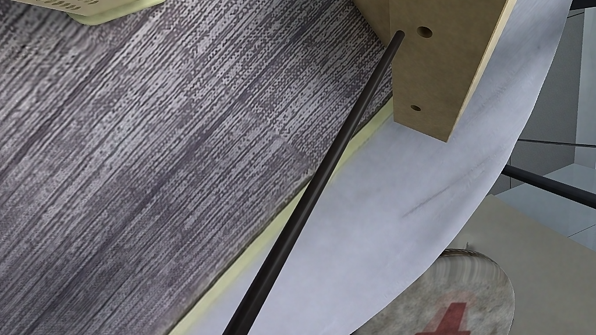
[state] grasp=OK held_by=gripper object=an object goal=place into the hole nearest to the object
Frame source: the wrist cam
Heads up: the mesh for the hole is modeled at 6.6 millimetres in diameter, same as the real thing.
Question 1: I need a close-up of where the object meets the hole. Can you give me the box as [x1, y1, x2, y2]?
[340, 0, 460, 120]
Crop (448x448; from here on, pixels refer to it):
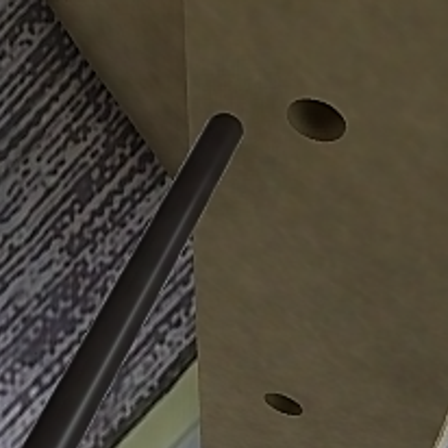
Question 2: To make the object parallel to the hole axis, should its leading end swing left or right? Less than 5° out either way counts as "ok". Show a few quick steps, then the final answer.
Leading end at (229, 121)
30 mm back along its center line: (84, 384)
If it were straight, that would be at (82, 382)
The difference has a component of 3.0 px right
At about 10.47 px/mm, that's 3.0 / 10.47 = 0.3 mm
Its back end leans asin(0.3 / 30) = 1° that way, so its leading end points left
Answer: ok
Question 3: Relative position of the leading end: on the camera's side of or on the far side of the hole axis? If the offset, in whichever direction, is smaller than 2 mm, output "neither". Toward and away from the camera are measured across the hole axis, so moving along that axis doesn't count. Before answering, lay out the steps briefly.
Leading end at (229, 121), hole at (316, 120)
Gap along the axis ≈ 11.8 mm
Pushed straight in, it lands at (285, 22)
Its miss has a component of 75.3 px towards the camera
Scale that way ≈ 6.47 px/mm
Offset = 75.3 / 6.47 = 11.6 mm
Answer: Camera's side
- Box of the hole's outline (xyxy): [286, 98, 346, 141]
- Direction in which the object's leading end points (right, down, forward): [0.49, -0.87, 0.08]
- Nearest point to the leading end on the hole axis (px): (264, 212)
